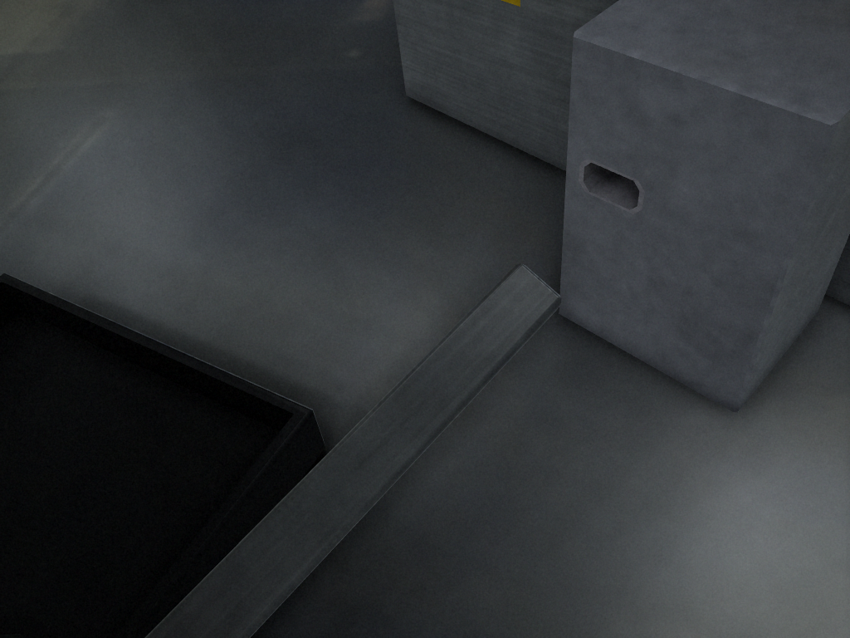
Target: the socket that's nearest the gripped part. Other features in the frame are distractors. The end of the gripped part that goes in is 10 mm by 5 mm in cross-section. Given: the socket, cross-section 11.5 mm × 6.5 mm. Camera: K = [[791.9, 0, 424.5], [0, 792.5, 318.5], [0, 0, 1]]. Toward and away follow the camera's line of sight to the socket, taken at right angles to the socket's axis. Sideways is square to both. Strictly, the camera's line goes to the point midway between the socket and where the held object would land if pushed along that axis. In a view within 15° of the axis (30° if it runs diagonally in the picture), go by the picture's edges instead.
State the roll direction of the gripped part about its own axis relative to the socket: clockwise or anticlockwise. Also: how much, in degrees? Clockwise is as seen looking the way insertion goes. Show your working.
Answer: Across its leading end, its midline runs from [517, 263] to [563, 302]
Matched to the socket, that would run from [516, 270] to [564, 296]
So it's rolled about 23° clockwise
Answer: Clockwise, 23 degrees
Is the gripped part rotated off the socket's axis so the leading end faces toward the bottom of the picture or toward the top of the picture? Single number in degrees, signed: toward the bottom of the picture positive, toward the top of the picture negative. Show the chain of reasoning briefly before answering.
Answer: Leading end at [540, 283]
50 mm back along its center line: [327, 504]
If it were straight, that would be at [318, 486]
The difference has a component of 20.1 px toward the bottom of the picture
At about 7.06 px/mm, that's 20.1 / 7.06 = 2.8 mm
Its back end leans asin(2.8 / 50) = 3° that way, so its leading end points toward the top of the picture
Answer: -3
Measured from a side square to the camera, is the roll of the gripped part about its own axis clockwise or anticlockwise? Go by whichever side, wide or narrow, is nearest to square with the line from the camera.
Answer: Anticlockwise
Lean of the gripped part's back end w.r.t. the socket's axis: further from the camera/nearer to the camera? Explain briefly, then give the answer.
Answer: If it were straight, the gripped part would be seen about 56° from end-on
It's seen about 62° from end-on
Its back end leans 62 - 56 = 6° further from the camera, so its leading end points nearer to the camera
Answer: Further
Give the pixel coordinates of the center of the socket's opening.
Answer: [610, 186]
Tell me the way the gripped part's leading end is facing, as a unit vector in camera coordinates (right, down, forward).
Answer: [0.67, -0.66, 0.34]
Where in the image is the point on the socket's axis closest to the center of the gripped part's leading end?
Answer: [527, 260]
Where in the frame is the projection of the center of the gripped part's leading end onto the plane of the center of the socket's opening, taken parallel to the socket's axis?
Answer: [622, 208]
